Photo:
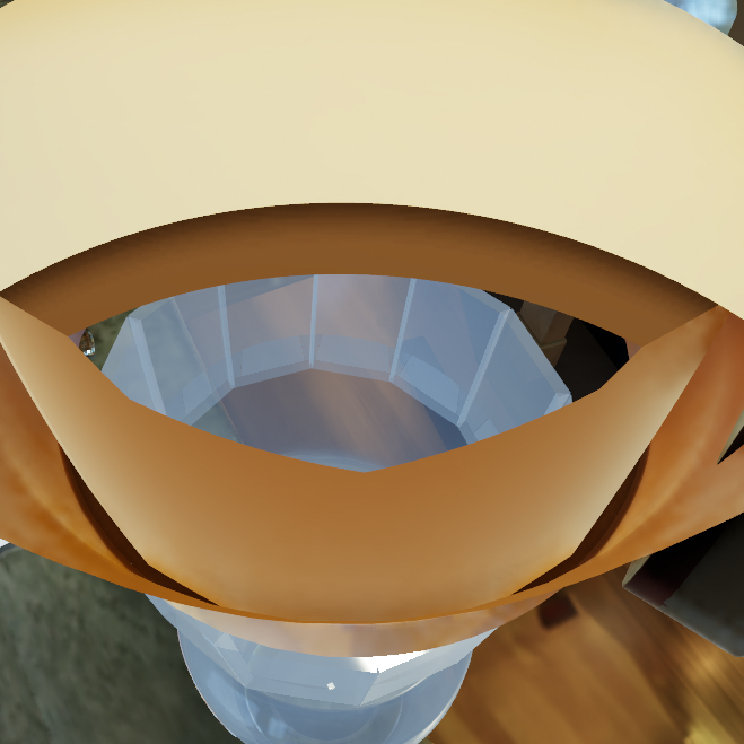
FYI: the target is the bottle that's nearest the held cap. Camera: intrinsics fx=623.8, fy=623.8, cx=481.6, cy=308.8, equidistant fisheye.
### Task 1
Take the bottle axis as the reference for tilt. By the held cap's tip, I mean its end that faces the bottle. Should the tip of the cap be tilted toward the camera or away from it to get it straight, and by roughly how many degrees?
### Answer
Away from the camera, 1.9°

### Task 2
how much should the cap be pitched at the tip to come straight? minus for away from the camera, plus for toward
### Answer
-1.9°

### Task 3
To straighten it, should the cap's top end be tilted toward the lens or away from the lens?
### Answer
Toward the lens, 1.9 degrees.

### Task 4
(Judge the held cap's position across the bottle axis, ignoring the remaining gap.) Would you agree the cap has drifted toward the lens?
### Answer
No

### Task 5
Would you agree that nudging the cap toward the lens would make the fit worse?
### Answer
No

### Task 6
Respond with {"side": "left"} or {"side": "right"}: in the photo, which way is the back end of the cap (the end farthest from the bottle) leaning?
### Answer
{"side": "left"}
